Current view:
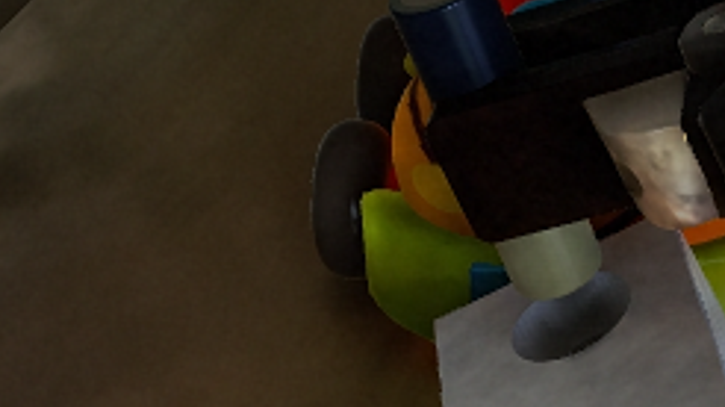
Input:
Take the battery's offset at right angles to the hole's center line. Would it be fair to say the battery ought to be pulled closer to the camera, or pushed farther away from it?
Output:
pulled

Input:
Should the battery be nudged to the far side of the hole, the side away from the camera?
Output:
No

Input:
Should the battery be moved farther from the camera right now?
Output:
No

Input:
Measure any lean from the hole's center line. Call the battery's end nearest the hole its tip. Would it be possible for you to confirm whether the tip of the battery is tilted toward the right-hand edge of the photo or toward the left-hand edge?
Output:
It is tilted toward the left-hand edge.

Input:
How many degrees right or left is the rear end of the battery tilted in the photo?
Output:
5.6° right.

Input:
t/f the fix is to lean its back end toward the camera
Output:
false

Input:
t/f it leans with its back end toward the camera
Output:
true

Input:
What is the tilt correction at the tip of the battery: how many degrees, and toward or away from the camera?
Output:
3.5° toward the camera
